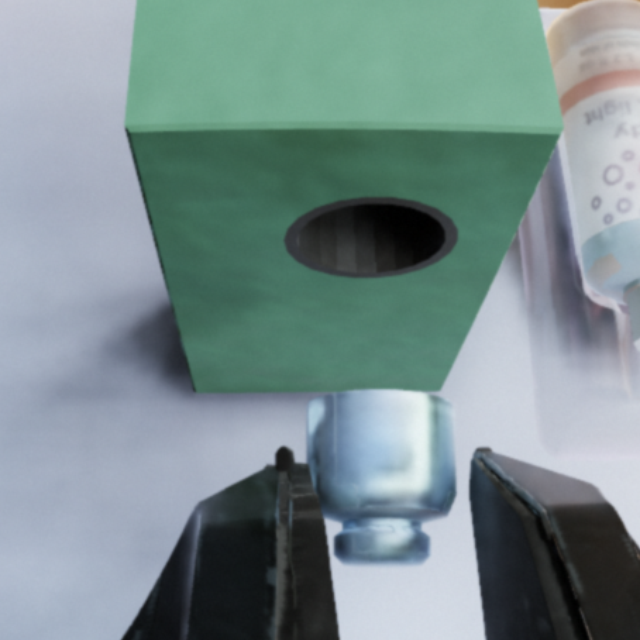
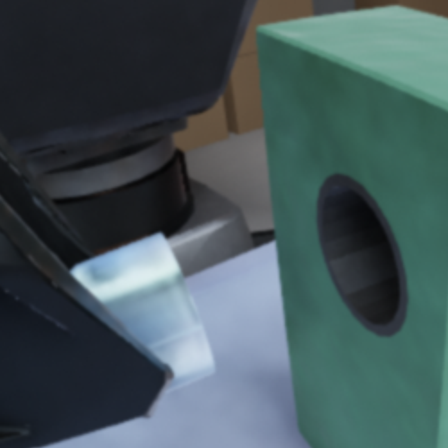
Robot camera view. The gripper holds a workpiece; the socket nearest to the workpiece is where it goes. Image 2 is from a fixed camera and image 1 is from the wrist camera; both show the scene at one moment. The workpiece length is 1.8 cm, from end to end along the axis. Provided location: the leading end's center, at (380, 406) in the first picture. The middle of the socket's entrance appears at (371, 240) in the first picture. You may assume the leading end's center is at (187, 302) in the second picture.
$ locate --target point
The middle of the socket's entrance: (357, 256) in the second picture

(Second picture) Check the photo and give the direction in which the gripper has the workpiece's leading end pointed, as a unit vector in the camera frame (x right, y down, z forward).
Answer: [0.85, -0.34, 0.39]

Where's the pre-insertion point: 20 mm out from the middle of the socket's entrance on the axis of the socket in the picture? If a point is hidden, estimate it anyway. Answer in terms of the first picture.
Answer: (379, 389)

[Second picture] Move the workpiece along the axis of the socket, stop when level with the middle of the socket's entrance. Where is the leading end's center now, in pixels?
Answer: (356, 243)

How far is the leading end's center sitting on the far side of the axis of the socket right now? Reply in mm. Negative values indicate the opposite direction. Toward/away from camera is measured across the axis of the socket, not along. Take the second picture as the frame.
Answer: -0.9

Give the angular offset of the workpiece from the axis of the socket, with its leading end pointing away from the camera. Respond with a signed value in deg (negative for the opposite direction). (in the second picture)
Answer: -3

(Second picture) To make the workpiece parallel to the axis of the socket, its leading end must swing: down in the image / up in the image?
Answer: down

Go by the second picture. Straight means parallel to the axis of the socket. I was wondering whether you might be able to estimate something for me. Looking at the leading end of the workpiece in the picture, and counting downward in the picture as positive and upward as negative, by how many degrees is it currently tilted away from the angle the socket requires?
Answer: -3°

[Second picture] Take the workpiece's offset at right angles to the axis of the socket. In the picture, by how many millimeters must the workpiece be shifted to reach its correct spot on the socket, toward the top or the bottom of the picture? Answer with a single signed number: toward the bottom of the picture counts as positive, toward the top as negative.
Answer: +1.6 mm

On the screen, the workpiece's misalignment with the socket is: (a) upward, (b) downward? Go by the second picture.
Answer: (a) upward

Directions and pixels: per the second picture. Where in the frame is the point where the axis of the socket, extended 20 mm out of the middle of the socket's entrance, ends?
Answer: (212, 307)

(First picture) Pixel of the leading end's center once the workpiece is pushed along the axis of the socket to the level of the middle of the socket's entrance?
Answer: (371, 233)

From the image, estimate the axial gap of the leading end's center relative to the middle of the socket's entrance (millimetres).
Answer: 22.8

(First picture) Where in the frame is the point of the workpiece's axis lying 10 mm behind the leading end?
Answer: (381, 491)

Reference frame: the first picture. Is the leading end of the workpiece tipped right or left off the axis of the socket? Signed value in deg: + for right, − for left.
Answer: +1

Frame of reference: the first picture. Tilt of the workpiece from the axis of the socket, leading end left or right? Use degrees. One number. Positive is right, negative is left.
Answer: +1
